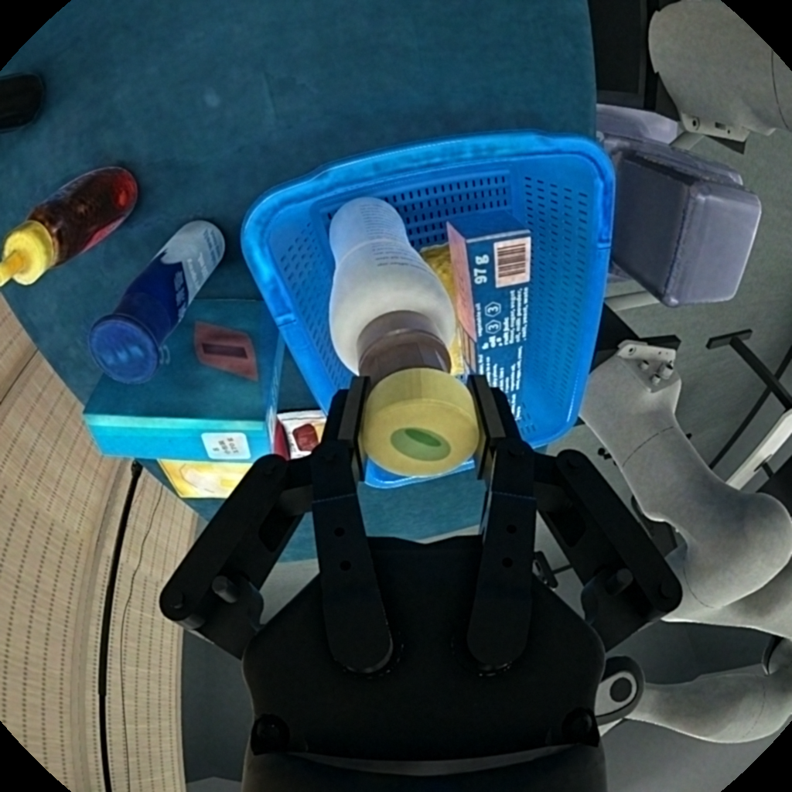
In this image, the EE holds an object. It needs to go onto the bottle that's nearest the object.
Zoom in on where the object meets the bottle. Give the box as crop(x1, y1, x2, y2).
crop(310, 320, 500, 510)
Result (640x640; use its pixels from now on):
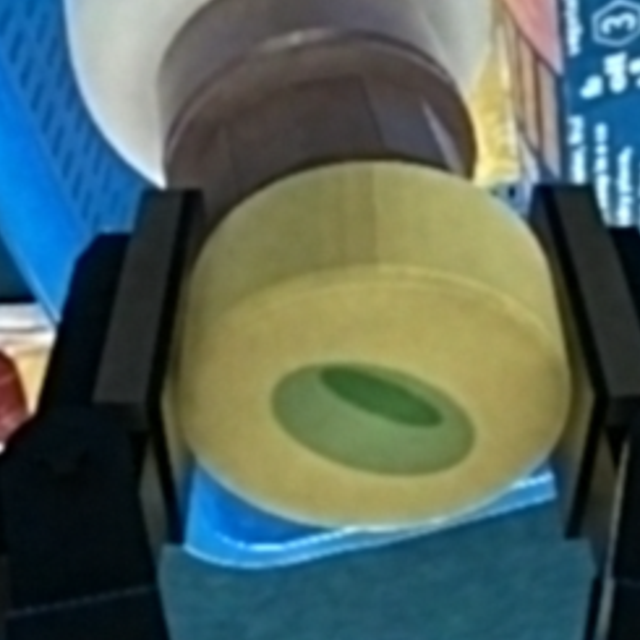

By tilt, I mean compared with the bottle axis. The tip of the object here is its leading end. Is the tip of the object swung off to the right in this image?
Yes.

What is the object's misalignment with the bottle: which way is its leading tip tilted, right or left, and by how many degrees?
Right, 9 degrees

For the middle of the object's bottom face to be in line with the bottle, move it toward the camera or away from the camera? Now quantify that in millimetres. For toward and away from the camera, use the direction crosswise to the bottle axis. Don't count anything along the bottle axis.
5.6 mm away

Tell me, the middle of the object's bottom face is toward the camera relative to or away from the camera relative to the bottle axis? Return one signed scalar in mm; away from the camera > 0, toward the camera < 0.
-5.6

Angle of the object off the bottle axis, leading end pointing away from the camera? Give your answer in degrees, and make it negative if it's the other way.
5

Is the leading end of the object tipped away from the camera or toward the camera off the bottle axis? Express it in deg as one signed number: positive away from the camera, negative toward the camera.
5
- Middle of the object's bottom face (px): (370, 299)
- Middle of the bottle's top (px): (346, 257)
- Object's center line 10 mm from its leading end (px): (372, 364)
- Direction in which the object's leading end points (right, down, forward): [0.02, -0.67, 0.75]
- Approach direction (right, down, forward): [-0.16, -0.70, 0.70]
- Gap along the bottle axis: 12.6 mm
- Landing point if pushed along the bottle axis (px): (348, 223)
